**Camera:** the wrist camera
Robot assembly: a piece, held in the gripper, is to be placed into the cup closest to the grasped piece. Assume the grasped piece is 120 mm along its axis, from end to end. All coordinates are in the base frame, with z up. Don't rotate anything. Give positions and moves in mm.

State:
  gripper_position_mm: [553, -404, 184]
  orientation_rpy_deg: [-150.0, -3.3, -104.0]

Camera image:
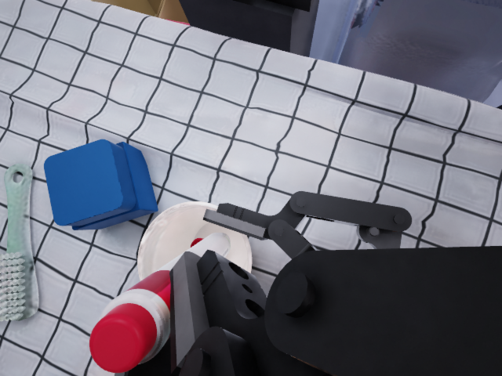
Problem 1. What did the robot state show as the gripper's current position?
[553, -404, 184]
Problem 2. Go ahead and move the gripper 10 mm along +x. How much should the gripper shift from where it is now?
[10, 0, 0]
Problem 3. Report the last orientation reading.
[-150.0, -3.3, -104.0]
